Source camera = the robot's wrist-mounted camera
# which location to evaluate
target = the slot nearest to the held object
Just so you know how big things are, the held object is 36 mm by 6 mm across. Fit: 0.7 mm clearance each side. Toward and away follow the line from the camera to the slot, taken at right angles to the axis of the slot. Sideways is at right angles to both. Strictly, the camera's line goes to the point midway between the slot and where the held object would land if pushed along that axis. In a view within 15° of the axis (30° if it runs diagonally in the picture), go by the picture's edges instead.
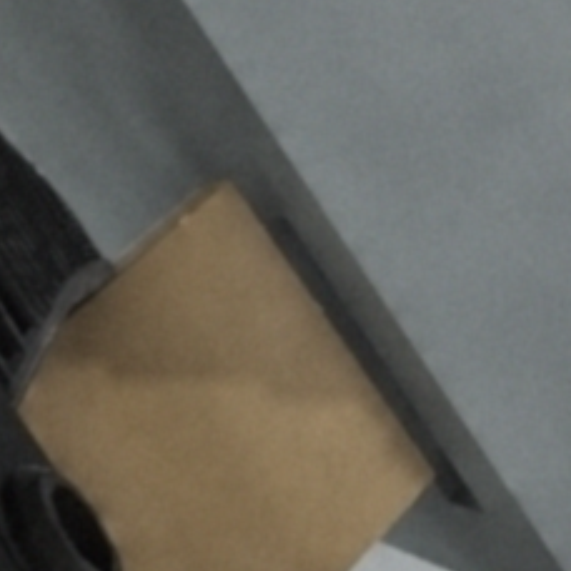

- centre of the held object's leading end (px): [321, 332]
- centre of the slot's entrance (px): [371, 367]
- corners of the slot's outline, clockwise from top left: [256, 219], [285, 216], [486, 514], [448, 502]
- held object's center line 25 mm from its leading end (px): [137, 512]
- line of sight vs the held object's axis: 65 deg
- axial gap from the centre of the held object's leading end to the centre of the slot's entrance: 3.7 mm
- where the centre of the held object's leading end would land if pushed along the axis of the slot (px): [348, 308]
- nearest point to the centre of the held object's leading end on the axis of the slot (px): [345, 390]
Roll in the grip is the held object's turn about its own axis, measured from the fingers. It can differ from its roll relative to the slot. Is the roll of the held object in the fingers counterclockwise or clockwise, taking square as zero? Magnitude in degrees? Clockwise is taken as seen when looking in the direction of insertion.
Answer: 0 deg
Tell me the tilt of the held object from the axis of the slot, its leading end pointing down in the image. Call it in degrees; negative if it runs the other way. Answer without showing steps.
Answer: -4
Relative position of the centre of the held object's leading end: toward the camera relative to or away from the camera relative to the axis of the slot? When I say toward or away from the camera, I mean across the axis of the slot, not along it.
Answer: toward
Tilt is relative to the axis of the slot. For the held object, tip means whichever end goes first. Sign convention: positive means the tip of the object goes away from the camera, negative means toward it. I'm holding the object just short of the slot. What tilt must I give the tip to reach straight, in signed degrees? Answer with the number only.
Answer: -6
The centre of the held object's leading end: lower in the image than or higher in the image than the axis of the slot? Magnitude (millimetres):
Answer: higher, 5.9 mm
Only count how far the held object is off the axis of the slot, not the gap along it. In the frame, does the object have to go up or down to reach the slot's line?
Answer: It has to go down in the frame.
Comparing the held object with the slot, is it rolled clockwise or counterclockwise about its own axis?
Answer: clockwise
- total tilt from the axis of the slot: 8 deg
